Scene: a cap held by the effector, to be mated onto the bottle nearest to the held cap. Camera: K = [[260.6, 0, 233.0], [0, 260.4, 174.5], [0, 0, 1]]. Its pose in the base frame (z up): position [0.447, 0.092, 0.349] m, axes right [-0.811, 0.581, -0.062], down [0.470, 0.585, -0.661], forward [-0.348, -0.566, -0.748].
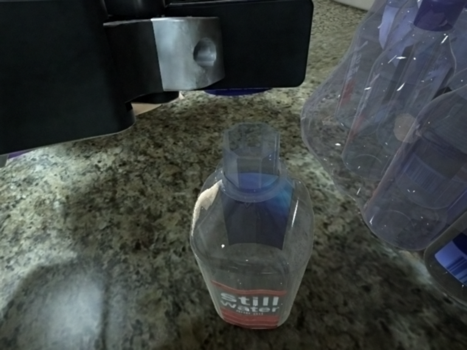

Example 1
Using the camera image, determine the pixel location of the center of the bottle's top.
(251, 138)

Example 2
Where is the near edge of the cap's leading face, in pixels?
(239, 95)

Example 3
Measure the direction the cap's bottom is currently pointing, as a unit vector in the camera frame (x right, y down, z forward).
[0.08, 0.83, 0.55]

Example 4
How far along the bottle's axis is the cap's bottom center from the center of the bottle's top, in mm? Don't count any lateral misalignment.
18 mm

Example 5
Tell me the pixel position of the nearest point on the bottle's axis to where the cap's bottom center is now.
(250, 99)

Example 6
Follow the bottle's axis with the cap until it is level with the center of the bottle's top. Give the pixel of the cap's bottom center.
(242, 122)

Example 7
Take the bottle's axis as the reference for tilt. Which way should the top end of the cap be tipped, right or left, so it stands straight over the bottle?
It should be tipped right.

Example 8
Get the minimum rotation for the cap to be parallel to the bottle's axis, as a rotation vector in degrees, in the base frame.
[-13, 8, 0]

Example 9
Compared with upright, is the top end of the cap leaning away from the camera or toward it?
away

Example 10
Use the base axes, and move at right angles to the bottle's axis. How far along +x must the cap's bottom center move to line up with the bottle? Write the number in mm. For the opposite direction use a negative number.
3

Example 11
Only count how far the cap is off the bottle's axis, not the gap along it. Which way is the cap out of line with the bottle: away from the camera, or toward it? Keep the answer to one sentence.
It is out of line away from the camera.
